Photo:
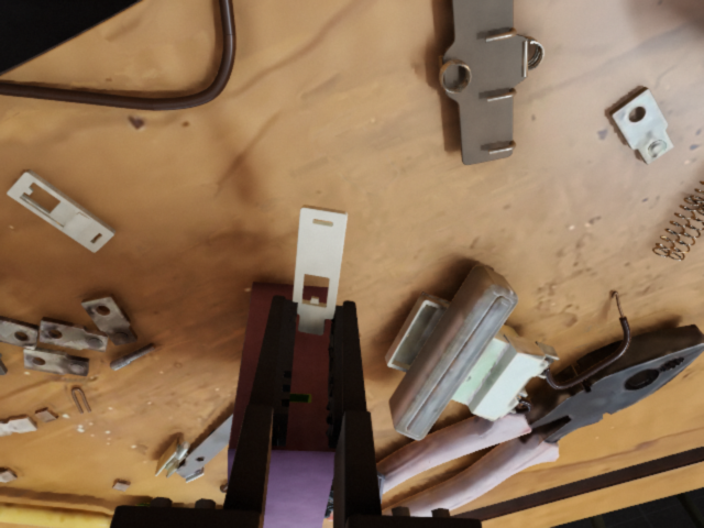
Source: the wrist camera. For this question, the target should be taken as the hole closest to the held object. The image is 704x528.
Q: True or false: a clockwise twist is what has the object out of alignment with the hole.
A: True
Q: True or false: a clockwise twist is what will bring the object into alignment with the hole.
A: False
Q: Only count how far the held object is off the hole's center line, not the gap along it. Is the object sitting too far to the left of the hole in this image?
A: No
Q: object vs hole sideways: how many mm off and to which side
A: 4.3 mm, right
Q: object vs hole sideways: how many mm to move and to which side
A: 4.3 mm, left
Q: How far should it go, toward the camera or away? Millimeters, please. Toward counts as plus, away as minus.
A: +6.9 mm
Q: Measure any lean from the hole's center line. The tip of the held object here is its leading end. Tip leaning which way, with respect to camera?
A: Toward the camera.
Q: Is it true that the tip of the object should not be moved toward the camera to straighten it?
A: Yes
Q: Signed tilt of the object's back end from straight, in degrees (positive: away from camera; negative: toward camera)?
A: +8°
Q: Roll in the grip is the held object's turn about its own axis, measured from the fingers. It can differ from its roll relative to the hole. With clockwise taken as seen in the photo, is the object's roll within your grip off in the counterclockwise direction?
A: No
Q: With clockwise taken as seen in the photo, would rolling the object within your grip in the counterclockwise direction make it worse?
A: No
